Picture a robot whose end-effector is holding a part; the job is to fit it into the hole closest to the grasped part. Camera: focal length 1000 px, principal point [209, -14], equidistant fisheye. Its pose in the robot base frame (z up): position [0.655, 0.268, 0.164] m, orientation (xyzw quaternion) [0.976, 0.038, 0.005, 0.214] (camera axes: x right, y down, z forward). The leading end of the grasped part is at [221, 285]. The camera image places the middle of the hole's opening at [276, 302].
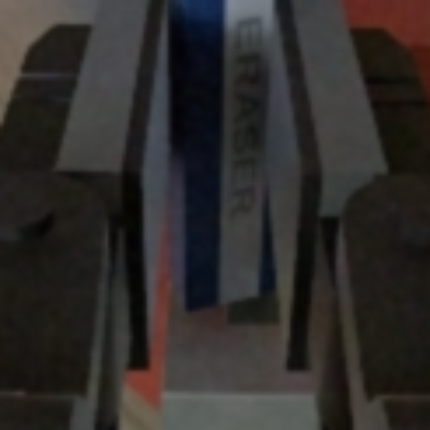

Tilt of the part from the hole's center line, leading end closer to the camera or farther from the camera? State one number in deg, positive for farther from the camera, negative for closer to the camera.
+2
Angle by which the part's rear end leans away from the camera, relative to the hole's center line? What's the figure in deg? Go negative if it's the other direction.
-2
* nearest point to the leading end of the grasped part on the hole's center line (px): [277, 287]
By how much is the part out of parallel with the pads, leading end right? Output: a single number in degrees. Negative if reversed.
0
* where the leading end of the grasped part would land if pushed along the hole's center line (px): [221, 300]
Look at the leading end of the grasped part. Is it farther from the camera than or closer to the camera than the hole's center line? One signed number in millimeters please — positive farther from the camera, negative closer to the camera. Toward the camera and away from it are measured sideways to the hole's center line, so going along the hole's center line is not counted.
0
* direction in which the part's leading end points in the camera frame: [-0.01, 0.89, 0.45]
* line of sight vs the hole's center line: 47°
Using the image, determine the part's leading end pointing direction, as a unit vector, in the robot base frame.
[0.06, -1.00, -0.04]
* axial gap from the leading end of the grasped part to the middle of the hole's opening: 3 mm
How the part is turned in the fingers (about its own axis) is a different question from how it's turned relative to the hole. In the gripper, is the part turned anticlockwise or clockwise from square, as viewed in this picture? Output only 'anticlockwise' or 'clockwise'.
anticlockwise
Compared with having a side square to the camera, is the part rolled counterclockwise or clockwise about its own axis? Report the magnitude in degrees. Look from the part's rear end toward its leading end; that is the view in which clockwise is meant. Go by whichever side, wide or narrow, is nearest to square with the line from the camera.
22° counterclockwise
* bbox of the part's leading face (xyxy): [166, 256, 277, 316]
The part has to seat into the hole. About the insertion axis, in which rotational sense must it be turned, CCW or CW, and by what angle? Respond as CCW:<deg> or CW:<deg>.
CW:22
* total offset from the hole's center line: 7 mm
